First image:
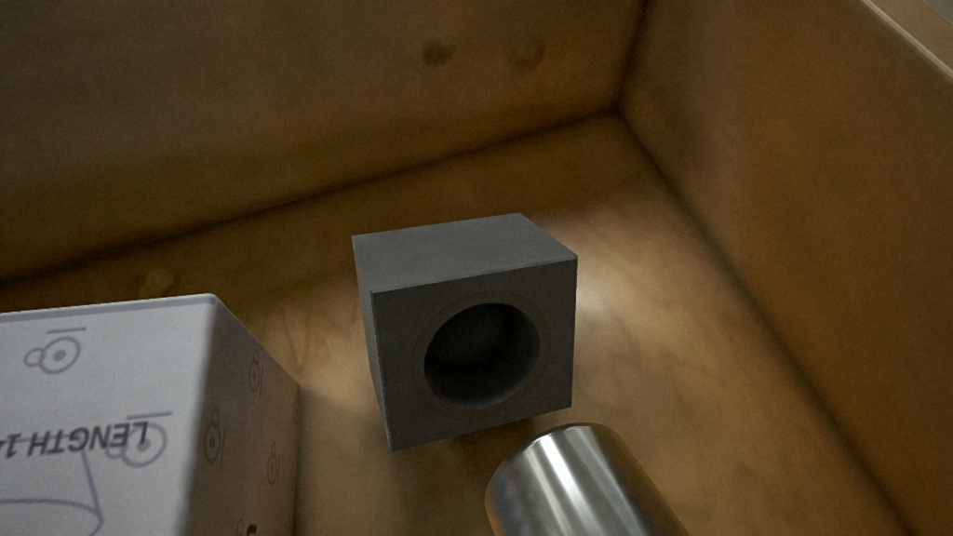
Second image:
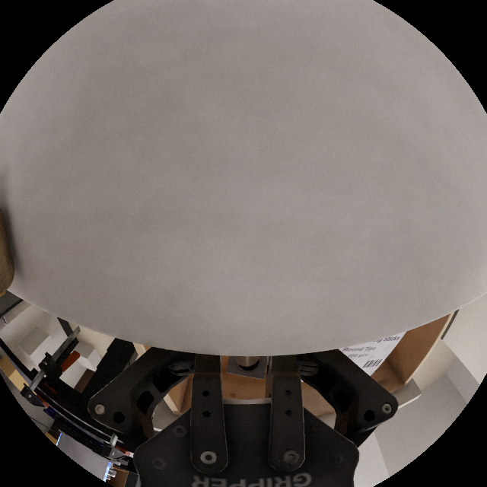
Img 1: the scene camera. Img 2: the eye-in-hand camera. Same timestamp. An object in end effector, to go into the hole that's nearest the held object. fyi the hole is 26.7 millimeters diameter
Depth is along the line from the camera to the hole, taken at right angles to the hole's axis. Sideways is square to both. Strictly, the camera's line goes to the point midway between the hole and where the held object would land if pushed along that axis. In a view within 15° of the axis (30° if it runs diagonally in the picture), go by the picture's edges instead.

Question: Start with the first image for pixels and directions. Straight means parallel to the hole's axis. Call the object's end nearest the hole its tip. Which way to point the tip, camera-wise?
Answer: Away from the camera.
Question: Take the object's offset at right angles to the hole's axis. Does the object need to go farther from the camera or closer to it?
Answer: Closer to the camera, by 4.1 mm.
